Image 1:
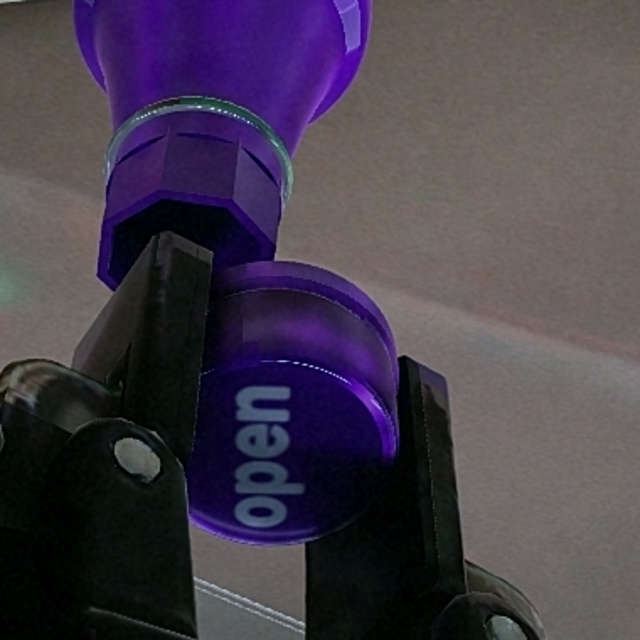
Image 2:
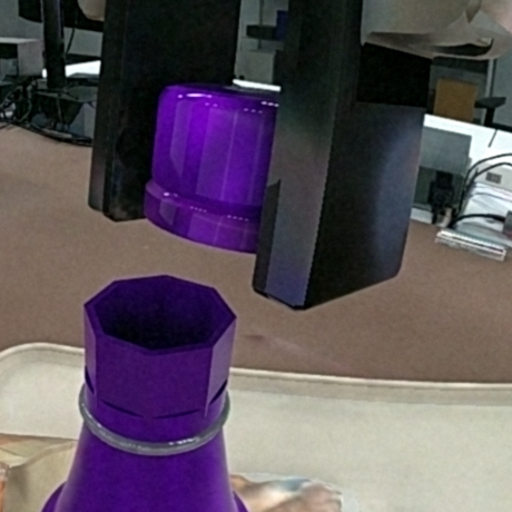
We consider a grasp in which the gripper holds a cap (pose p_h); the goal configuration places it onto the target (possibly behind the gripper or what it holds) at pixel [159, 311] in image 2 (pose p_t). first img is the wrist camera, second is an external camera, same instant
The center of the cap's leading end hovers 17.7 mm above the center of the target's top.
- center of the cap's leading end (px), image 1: (276, 363)
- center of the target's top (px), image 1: (186, 261)
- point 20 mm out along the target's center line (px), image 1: (170, 371)
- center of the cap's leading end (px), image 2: (249, 221)
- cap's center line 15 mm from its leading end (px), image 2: (263, 112)
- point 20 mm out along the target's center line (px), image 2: (165, 191)
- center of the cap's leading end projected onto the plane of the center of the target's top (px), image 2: (236, 329)
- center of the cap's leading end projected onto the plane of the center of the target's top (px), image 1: (282, 267)
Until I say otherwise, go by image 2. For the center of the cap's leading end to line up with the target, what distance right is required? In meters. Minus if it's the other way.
-0.0120
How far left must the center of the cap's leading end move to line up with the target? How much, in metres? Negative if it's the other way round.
0.0120
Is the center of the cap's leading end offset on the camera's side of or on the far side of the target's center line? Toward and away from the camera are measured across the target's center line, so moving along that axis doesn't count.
camera's side
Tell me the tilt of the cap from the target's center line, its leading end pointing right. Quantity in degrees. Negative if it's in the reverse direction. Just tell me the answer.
-3.5
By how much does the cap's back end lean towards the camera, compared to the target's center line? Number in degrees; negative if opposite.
-8.4
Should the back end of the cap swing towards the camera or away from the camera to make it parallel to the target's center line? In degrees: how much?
towards, 8.4°
